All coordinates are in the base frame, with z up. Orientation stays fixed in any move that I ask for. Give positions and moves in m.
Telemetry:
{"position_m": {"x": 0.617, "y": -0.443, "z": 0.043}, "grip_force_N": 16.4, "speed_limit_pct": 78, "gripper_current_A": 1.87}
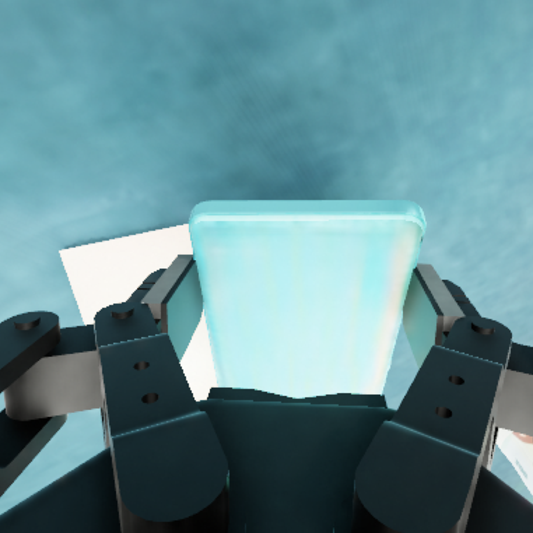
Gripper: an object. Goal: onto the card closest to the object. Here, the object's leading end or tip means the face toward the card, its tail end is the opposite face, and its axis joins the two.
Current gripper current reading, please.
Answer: 1.87 A
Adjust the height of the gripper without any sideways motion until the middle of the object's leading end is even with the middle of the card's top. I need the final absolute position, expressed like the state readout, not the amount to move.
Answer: {"x": 0.617, "y": -0.443, "z": 0.016}
